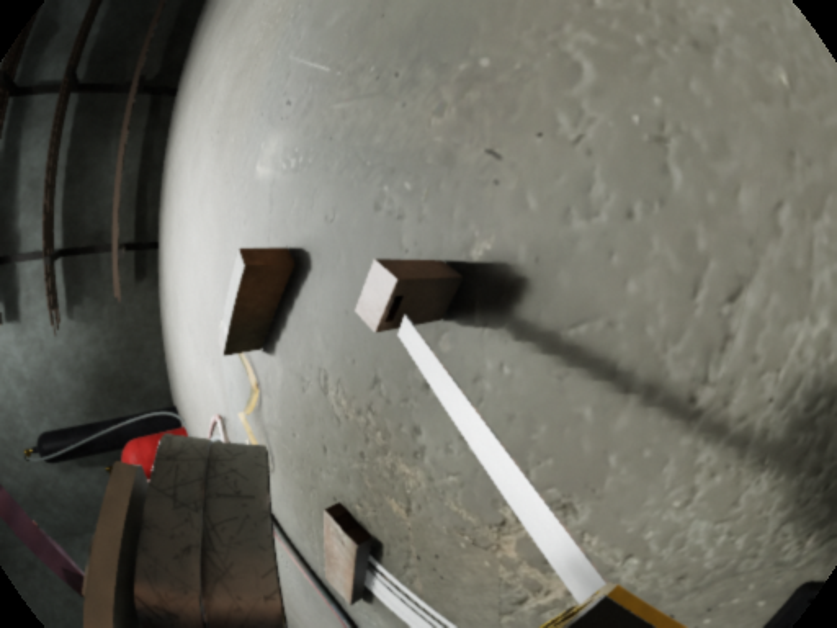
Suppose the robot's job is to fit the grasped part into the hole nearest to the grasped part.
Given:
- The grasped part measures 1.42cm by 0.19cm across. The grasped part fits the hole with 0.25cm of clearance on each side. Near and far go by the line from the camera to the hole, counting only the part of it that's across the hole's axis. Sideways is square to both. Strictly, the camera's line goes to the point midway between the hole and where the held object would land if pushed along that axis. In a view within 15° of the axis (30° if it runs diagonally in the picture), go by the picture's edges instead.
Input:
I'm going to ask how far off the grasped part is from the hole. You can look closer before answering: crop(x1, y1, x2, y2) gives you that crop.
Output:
crop(310, 230, 480, 400)
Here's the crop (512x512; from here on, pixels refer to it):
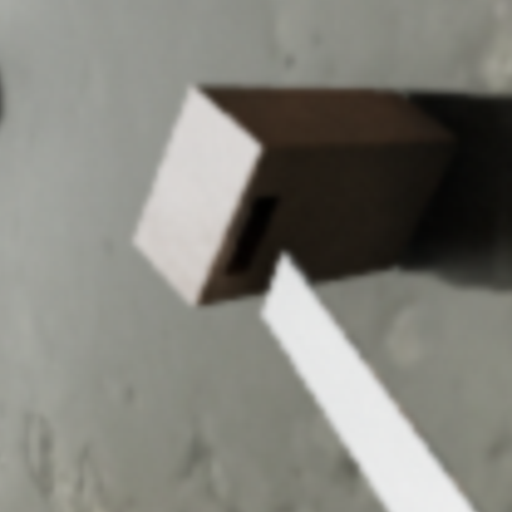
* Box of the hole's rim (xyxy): [222, 194, 281, 276]
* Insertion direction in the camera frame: [-0.64, -0.59, 0.49]
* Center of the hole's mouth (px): (251, 235)
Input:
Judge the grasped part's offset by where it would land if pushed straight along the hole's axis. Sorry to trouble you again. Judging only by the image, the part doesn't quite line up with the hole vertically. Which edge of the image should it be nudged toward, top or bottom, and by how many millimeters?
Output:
Top, 3.4 mm
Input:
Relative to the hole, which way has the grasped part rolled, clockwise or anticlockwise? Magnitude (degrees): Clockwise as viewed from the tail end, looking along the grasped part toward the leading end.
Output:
Can't tell exactly from this view: somewhere between 13 degrees clockwise and 16 degrees anticlockwise. A closer look or another angle would help.
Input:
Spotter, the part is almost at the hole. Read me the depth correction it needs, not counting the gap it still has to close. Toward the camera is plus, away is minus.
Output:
+5.7 mm
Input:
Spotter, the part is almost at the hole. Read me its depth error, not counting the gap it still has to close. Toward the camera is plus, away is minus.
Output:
-5.7 mm
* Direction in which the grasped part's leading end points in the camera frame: [-0.38, -0.47, 0.80]
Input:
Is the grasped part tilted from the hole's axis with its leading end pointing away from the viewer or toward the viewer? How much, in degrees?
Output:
24 degrees away
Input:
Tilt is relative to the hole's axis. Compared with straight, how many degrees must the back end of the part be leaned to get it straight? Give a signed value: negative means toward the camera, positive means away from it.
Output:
+24°
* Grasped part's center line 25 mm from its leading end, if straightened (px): (359, 365)
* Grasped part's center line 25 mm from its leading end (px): (323, 353)
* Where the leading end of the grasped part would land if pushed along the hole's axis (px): (250, 258)
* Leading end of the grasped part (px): (276, 284)
